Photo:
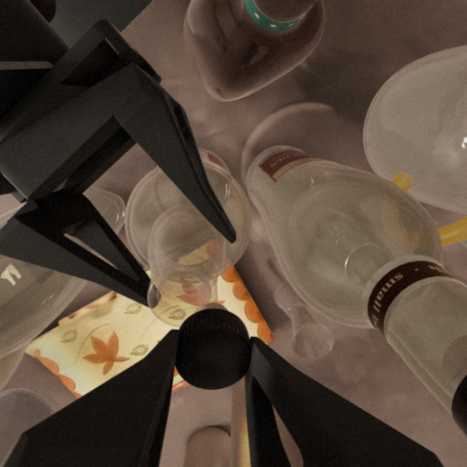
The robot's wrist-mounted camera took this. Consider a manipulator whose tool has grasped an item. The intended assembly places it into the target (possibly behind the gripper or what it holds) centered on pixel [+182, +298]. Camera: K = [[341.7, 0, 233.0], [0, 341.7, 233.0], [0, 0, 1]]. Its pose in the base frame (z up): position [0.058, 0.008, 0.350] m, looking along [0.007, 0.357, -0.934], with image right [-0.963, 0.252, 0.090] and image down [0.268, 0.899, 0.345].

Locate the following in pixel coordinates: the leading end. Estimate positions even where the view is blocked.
[212, 316]
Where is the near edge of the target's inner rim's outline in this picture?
[182, 274]
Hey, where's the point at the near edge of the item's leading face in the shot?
[212, 301]
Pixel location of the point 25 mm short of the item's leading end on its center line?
[213, 356]
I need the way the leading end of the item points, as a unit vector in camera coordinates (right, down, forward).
[-0.08, -0.34, 0.94]
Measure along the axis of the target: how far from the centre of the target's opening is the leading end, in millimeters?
3.2 mm
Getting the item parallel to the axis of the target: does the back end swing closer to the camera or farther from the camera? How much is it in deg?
0°
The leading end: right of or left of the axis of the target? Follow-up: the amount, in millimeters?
right, 12.7 mm
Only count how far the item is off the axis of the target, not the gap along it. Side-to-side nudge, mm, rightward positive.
-12.7 mm
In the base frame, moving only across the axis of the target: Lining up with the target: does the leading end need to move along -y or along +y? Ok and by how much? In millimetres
-y, 10.7 mm
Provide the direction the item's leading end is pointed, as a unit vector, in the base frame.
[-0.01, 0.01, -1.00]
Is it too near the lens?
No
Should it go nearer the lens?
Yes
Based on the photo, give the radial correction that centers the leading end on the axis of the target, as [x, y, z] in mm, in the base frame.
[10.0, -10.7, 0.0]
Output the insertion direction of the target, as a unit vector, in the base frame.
[0.00, 0.00, -1.00]
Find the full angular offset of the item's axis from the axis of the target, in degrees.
1°
